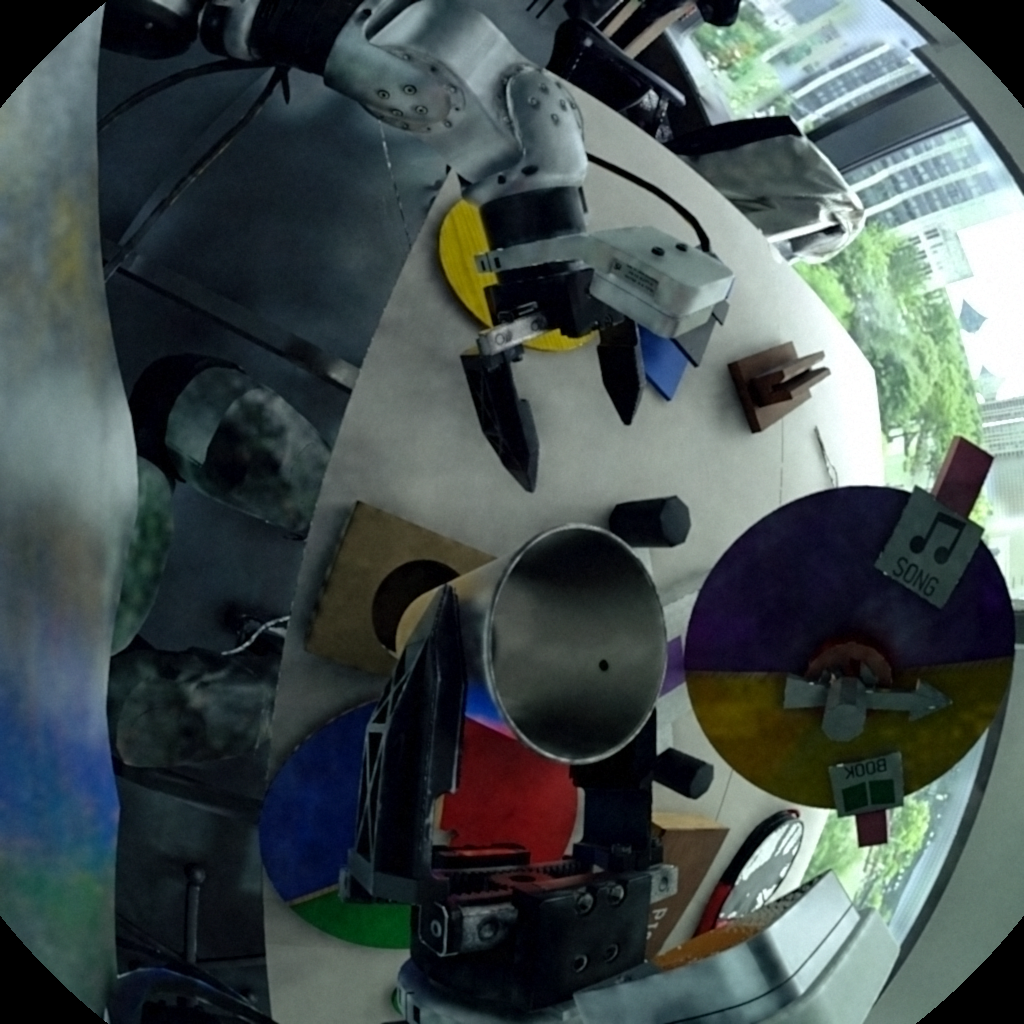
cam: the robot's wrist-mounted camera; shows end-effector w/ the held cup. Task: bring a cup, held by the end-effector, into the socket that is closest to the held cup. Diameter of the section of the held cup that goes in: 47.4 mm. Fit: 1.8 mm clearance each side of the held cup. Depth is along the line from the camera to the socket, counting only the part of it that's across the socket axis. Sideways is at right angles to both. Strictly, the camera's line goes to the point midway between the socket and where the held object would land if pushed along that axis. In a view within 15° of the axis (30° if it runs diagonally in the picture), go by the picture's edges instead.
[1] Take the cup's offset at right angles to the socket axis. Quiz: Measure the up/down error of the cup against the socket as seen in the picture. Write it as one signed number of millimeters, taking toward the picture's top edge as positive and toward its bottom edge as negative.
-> -6.6 mm
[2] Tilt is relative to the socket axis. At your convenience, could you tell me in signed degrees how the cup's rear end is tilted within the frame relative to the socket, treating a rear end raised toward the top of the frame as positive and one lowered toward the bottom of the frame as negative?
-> +13°
